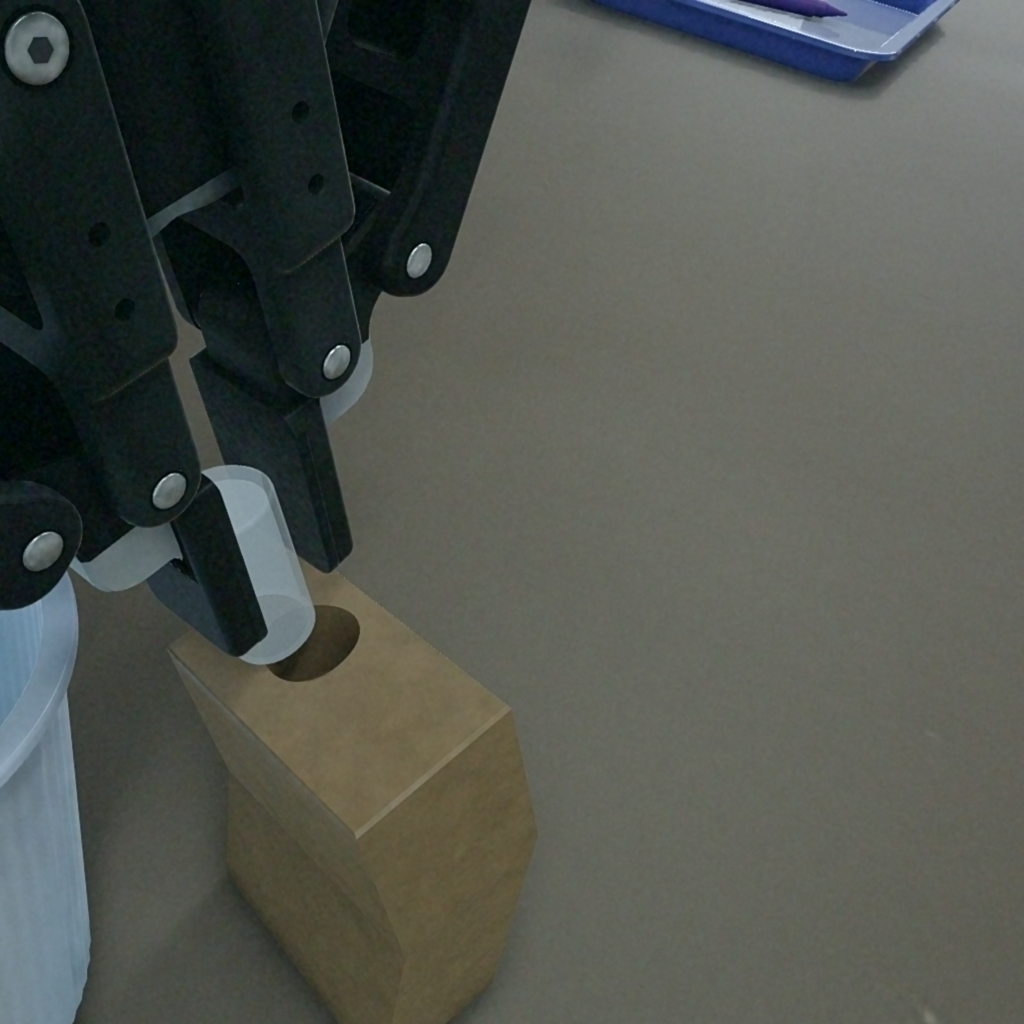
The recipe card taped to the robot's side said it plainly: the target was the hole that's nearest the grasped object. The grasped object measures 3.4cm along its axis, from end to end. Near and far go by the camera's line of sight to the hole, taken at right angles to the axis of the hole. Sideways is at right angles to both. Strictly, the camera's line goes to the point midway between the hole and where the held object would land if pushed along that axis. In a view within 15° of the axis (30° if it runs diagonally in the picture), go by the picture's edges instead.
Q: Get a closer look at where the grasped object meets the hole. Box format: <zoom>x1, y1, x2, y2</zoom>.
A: <zoom>90, 360, 430, 700</zoom>
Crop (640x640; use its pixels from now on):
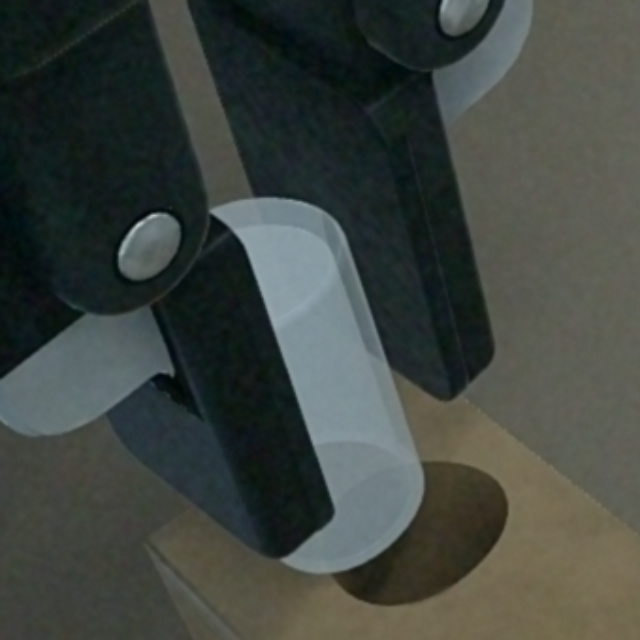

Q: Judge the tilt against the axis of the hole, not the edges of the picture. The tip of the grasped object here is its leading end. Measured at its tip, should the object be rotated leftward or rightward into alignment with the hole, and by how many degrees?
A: Rightward, 2°

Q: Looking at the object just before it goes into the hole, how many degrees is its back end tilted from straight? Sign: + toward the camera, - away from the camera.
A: +10°

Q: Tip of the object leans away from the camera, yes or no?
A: Yes

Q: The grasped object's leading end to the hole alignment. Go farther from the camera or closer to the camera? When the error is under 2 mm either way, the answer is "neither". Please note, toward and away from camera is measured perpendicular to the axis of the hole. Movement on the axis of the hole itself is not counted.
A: Closer

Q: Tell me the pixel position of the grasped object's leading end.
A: [337, 498]

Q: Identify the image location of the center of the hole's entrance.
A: [413, 528]

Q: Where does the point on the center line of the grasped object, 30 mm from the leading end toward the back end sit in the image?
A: [265, 294]

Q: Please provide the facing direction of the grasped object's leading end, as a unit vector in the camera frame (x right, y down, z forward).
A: [0.03, 0.63, 0.77]

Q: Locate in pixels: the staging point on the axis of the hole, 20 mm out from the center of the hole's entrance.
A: [355, 377]

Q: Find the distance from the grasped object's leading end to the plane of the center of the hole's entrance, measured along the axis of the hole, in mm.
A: 4 mm

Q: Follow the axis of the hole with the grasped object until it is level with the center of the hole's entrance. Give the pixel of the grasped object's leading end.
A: [347, 524]

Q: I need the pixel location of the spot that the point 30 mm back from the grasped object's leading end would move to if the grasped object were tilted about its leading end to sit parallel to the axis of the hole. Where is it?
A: [238, 258]
